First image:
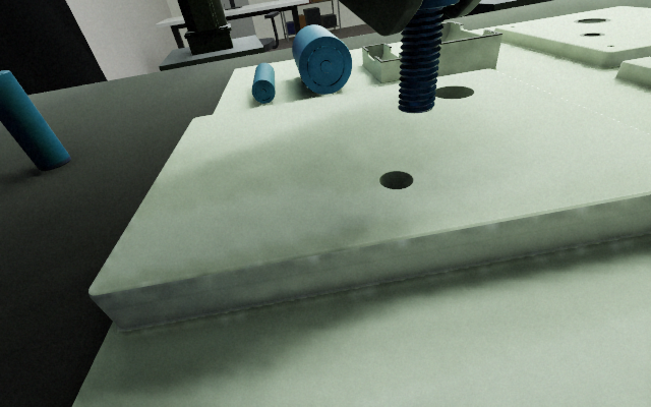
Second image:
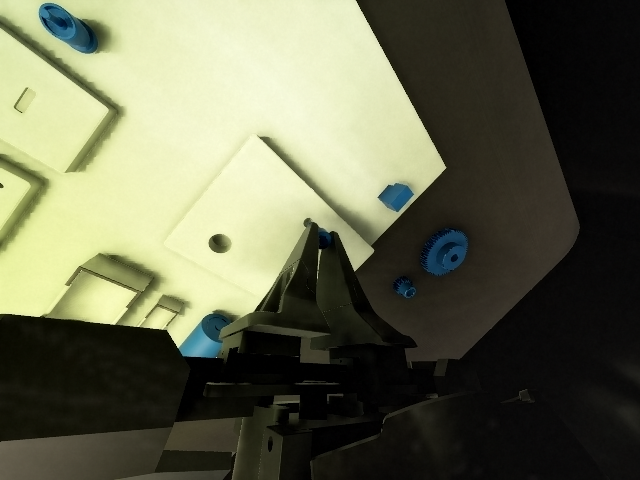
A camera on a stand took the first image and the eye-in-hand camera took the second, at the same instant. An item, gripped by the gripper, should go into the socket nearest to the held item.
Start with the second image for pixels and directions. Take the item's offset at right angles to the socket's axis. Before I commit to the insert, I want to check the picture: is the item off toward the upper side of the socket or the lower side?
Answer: It's off toward the upper side in the picture.

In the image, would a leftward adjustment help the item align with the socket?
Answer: No

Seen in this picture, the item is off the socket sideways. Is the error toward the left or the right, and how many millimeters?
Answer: Toward the left, 1.9 mm

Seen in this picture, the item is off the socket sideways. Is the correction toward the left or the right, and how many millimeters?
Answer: Toward the right, 1.9 mm
